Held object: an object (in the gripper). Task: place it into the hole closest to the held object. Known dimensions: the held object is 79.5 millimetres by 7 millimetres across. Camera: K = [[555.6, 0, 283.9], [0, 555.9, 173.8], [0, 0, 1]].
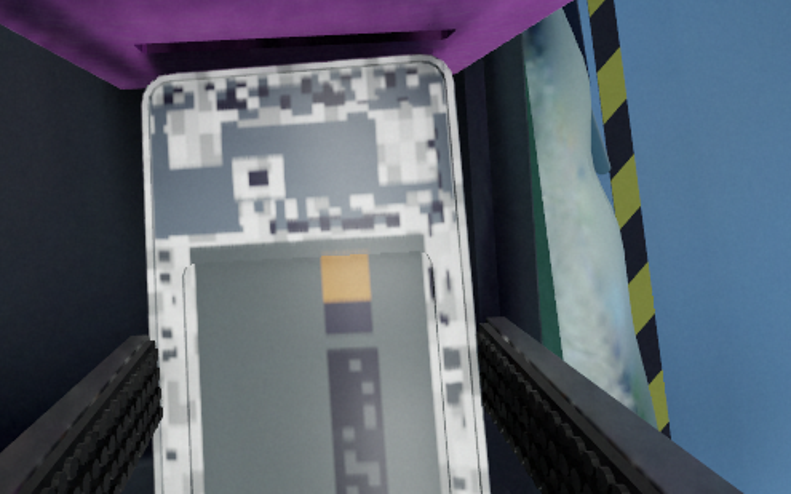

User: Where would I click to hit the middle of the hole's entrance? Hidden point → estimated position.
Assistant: [294, 41]
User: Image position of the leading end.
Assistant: [293, 66]
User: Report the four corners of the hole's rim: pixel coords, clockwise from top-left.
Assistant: [132, 44], [457, 29], [445, 39], [143, 53]
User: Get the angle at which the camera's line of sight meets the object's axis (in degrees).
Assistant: 74 deg
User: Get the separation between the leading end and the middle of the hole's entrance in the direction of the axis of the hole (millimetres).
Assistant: 7.2 mm
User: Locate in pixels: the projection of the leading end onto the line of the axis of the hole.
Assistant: [295, 68]
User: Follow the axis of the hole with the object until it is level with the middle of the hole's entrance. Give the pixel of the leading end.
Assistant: [291, 38]
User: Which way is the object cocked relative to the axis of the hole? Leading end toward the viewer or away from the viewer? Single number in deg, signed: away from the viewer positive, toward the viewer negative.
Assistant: 5
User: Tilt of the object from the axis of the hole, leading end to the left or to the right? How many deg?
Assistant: left, 1 deg
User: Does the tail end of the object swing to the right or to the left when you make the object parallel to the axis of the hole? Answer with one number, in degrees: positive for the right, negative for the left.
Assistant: -1
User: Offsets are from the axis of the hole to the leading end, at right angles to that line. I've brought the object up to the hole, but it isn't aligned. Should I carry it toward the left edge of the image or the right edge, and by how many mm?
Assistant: The right edge, 0.6 mm
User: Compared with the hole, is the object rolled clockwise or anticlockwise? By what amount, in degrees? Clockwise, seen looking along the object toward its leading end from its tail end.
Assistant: anticlockwise, 4 deg
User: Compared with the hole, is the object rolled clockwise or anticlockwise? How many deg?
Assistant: anticlockwise, 4 deg
